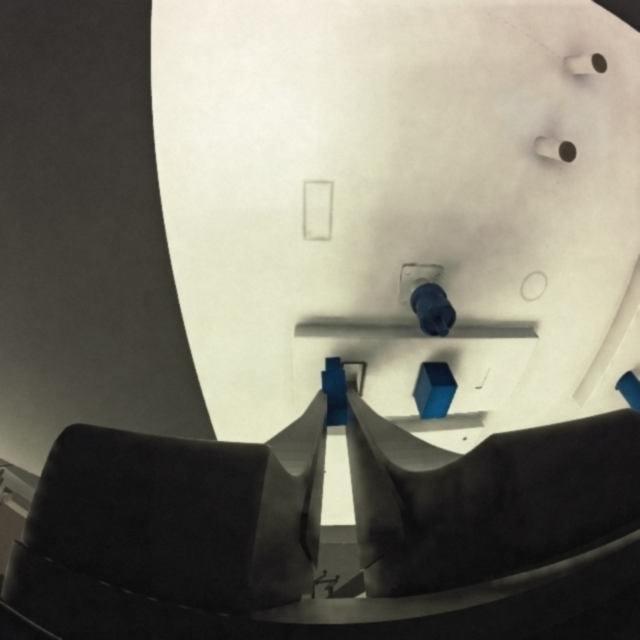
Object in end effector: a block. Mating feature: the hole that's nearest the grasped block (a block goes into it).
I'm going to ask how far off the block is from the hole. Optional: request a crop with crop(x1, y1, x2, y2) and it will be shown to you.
crop(280, 320, 410, 450)
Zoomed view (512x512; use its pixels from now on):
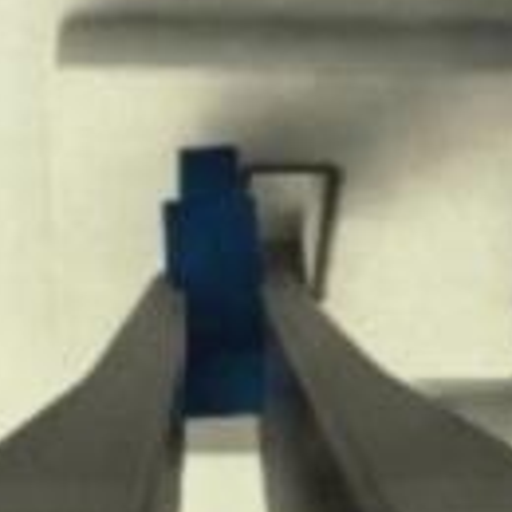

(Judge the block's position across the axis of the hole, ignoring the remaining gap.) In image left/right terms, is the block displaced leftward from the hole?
Yes

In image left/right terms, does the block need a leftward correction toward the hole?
No

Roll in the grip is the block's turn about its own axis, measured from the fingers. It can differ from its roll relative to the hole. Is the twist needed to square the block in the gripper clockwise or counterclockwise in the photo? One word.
clockwise

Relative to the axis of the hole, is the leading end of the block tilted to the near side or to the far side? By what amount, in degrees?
far side, 1 degree

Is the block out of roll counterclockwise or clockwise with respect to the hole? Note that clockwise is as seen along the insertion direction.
counterclockwise

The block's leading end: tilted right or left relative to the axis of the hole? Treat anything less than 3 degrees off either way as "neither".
neither

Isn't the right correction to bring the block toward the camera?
No

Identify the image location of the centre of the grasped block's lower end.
(215, 207)

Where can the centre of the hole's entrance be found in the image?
(282, 241)

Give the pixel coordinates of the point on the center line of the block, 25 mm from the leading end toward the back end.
(222, 379)

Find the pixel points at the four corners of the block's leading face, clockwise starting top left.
(177, 148), (237, 142), (249, 262), (194, 266)

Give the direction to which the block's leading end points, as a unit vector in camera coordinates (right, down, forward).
[0.01, -0.54, 0.84]

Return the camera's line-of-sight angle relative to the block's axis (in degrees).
42 degrees

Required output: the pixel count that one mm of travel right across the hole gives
8.8

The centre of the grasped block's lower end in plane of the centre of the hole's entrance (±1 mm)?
yes

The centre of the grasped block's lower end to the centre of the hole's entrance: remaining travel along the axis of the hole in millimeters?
0.3 mm

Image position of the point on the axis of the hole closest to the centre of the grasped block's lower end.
(282, 243)

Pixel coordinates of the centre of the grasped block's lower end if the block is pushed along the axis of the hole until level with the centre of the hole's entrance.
(215, 205)

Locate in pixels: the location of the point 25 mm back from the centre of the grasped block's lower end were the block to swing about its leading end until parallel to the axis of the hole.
(225, 381)
